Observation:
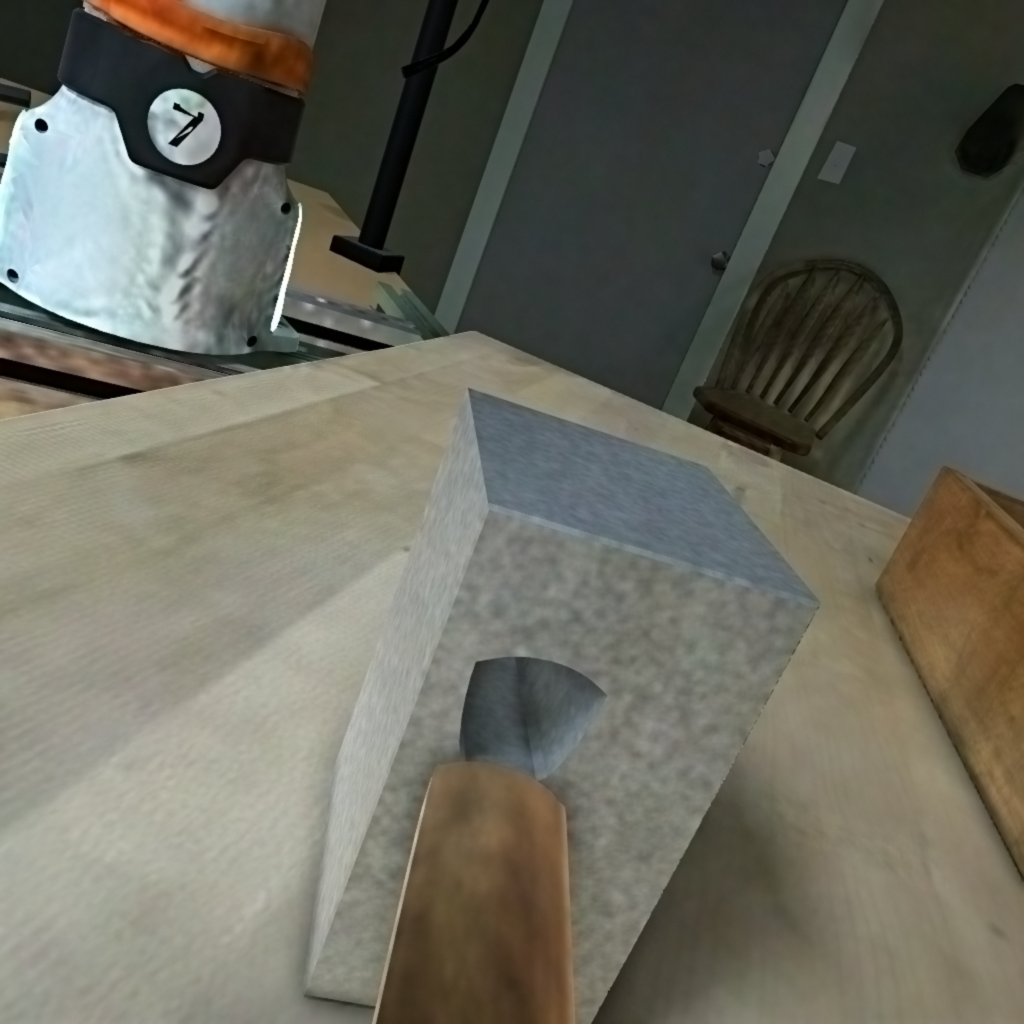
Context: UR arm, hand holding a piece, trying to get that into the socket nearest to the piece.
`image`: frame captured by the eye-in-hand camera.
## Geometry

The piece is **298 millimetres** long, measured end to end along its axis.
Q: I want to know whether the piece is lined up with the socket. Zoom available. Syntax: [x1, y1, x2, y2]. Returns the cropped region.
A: [200, 524, 700, 1024]
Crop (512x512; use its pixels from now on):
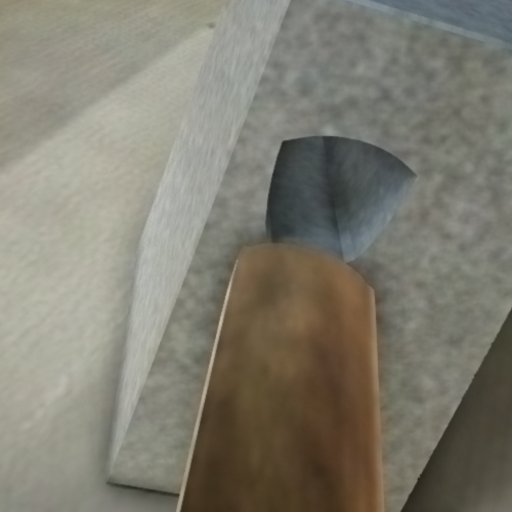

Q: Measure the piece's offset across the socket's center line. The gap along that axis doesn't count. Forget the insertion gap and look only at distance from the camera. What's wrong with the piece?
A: Too far from the camera.

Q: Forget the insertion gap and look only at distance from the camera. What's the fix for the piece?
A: Move it toward the camera.

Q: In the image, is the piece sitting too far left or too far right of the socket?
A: Left

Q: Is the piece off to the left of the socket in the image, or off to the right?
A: It's off to the left.

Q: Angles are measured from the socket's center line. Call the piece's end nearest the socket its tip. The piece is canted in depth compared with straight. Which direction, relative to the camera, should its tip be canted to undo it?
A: Toward the camera

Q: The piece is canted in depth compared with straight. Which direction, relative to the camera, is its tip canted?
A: Away from the camera

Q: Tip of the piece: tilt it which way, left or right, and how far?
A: 8° to the left
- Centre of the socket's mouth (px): (333, 199)
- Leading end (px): (290, 303)
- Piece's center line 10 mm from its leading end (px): (281, 388)
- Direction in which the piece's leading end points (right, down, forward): [0.05, -0.37, 0.93]
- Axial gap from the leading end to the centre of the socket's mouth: 12 mm
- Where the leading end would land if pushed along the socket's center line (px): (283, 221)
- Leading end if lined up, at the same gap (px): (347, 278)
